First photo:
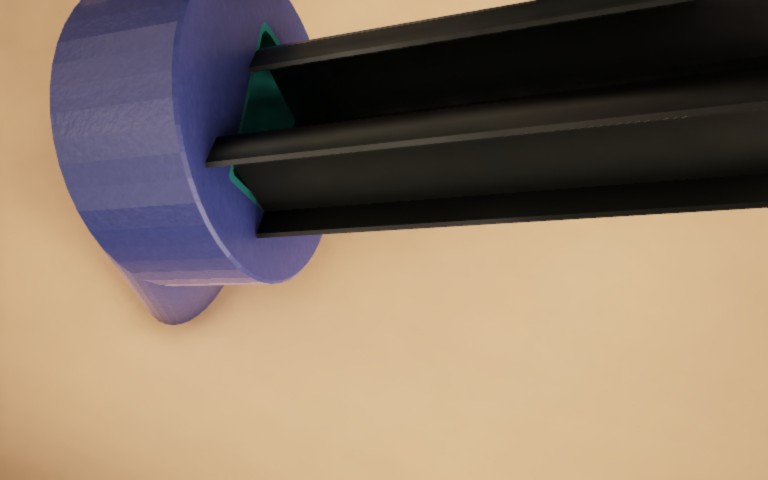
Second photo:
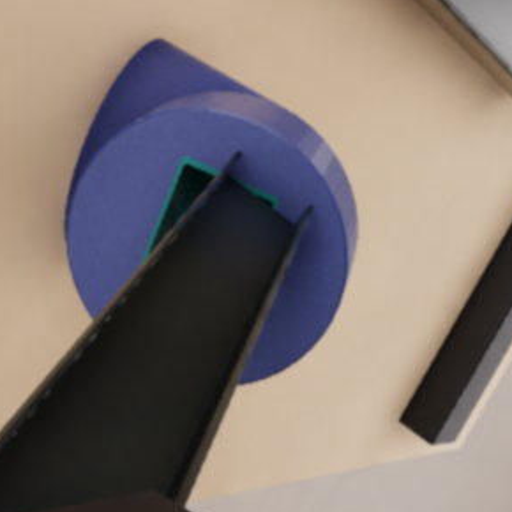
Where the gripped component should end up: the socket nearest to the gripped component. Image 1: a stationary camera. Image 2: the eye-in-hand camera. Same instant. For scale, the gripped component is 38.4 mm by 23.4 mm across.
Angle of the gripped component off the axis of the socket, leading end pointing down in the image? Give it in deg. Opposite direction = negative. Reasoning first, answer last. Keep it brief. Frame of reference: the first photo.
Leading end at [258, 140]
50 mm back along its center line: [483, 113]
If it were straight, that would be at [484, 116]
The difference has a component of 3.3 px up in the image
At about 5.18 px/mm, that's 3.3 / 5.18 = 0.6 mm
Its rear end leans asin(0.6 / 50) = 1° that way, so its leading end points down in the image
=> 1
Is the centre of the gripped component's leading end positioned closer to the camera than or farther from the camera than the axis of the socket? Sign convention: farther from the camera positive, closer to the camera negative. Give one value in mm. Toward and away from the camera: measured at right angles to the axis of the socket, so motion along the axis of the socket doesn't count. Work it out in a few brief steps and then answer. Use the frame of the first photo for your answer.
The first photo: leading end at [258, 140], socket at [274, 127]
The second photo: leading end at [232, 235], socket at [200, 250]
Let g be the gap along the axis, d the offset away from the first photo's camera, and s the offset downward in the first photo
s ≈ 2.5 mm
In the first photo it looks -3.9 mm out along the axis: 0.89 g + 0.45 d = -3.9
In the second photo it looks 3.9 mm across the axis (right is positive): -0.63 d - 0.78 s = 3.9
Solving: g = 0.3 mm, d = -9.3 mm
=> -9.3
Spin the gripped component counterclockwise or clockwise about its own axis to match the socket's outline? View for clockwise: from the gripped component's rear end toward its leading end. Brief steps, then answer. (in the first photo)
Across its leading end, its midline runs from [234, 98] to [280, 176]
Matched to the socket, that would run from [230, 108] to [282, 166]
So it's rolled about 14° clockwise
=> Counterclockwise
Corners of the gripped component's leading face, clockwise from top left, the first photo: [259, 43], [299, 121], [258, 240], [203, 165]
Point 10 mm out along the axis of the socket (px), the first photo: [313, 122]
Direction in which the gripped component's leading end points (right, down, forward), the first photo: [-0.95, 0.05, 0.31]
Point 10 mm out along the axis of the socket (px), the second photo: [191, 262]
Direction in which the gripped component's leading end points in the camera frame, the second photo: [0.28, -0.17, 0.95]
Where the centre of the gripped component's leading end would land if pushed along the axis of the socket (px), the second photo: [233, 234]
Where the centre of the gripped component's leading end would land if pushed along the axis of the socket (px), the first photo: [257, 140]
